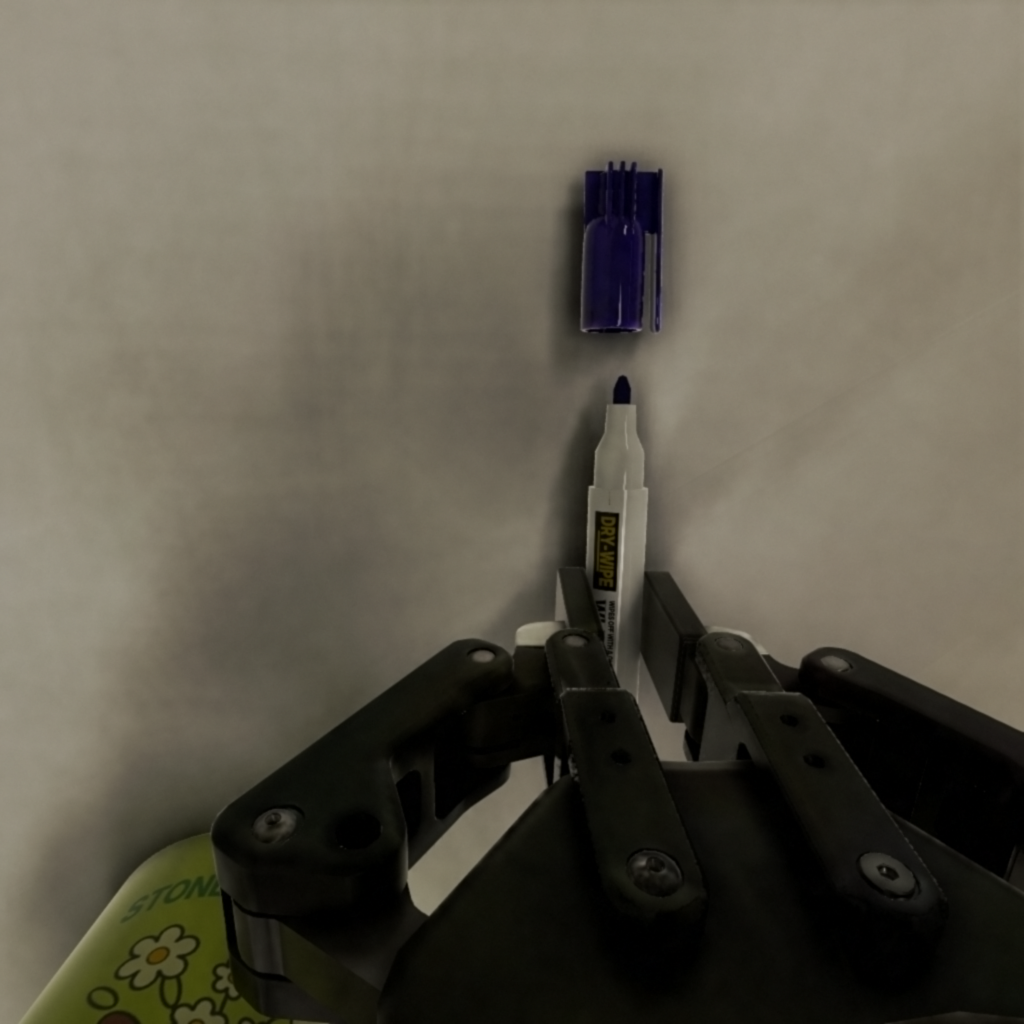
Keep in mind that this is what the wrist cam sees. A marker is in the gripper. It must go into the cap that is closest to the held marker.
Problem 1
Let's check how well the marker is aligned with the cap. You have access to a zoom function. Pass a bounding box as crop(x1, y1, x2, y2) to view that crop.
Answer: crop(500, 290, 710, 500)
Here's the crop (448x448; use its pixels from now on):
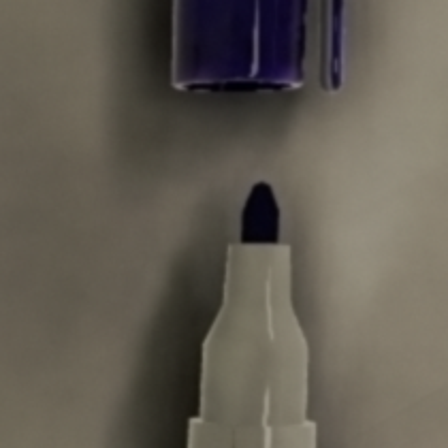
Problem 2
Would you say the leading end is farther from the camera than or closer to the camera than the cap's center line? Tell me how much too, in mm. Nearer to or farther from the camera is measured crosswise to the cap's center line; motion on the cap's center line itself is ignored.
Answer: Can't tell exactly from this view: somewhere between 7 mm closer and 4 mm farther. I'd look again from closer, or from another side.
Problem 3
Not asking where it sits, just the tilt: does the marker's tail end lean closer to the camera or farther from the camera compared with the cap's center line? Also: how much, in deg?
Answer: 3.8° closer
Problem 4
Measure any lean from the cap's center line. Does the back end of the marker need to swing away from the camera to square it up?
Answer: Yes
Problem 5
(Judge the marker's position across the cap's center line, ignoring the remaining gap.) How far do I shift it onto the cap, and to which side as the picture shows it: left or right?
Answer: 3 mm to the left
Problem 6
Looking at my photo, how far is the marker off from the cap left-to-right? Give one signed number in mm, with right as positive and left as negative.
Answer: +3 mm
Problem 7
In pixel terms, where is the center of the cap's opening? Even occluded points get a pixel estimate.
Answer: [237, 85]
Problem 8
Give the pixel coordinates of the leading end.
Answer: [261, 181]
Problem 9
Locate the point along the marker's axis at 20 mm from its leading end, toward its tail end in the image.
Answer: [255, 350]
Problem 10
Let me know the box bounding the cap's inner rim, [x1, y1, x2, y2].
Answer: [181, 80, 293, 91]
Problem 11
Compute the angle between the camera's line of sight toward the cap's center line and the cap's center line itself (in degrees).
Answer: 84.5
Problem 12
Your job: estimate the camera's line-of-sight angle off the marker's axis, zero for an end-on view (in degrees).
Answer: 84.5
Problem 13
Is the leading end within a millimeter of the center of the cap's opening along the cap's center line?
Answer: No
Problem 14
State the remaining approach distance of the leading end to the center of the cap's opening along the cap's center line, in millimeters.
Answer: 11 mm
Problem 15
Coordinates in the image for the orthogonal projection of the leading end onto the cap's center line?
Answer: [233, 181]
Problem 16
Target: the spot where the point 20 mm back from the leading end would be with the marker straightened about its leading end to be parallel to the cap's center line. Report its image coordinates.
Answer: [255, 350]
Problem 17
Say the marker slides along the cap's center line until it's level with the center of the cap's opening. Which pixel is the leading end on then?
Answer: [265, 82]
